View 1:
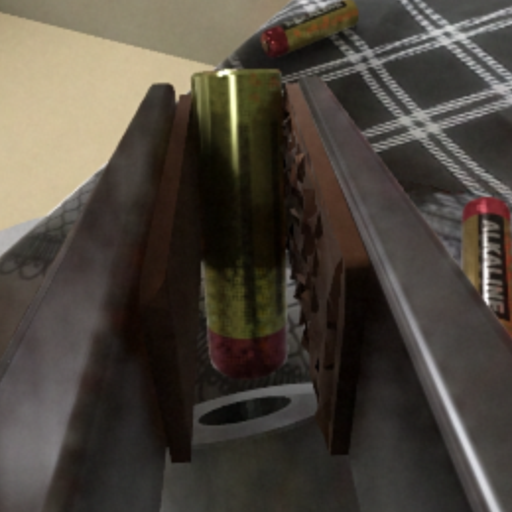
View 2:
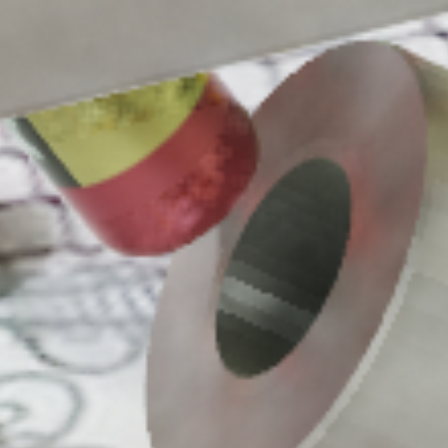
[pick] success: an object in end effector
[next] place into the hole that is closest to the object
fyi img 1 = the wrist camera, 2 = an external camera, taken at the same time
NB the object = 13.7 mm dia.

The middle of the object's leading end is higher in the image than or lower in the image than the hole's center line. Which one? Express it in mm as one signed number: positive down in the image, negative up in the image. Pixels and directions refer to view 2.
-1.2

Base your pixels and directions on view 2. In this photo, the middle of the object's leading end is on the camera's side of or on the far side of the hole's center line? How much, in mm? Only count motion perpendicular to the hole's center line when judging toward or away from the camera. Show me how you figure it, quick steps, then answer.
View 2: leading end at (199, 210), hole at (283, 267)
View 1: leading end at (249, 367), hole at (244, 409)
Let g be the gap along the axis, d the offset away from view 2's camera, and s the offset downward in view 2
s ≈ -1.2 mm
In view 2 it looks 6.9 mm out along the axis: 0.89 g + 0.45 d = 6.9
In view 1 it looks 2.2 mm across the axis (right is positive): 0.9 d - 0.44 s = 2.2
Solving: g = 6.8 mm, d = 1.9 mm
So: 1.9 mm to the far side

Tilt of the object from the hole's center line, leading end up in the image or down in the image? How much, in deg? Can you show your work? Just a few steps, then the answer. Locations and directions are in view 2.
Leading end at (199, 210)
10 mm back along its center line: (118, 108)
If it were straight, that would be at (79, 157)
The difference has a component of 60.2 px up in the image
At about 14.58 px/mm, that's 60.2 / 14.58 = 4.1 mm
Its tail end leans asin(4.1 / 10) = 24° that way, so its leading end points down in the image
So: 24 degrees down

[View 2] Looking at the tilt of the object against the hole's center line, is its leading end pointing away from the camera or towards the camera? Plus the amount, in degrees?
4 degrees away
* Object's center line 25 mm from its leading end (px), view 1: (243, 230)
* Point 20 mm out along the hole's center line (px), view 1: (221, 295)
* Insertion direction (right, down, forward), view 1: [0.20, 0.97, -0.15]
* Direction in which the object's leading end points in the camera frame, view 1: [0.04, 0.97, 0.25]
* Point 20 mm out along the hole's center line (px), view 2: (43, 160)
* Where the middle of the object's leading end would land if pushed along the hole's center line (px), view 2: (278, 246)
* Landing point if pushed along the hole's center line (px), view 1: (257, 407)

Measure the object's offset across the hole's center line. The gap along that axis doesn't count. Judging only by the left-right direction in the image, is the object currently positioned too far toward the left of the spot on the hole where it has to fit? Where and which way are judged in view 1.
No

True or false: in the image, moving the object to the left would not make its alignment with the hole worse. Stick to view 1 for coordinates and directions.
True
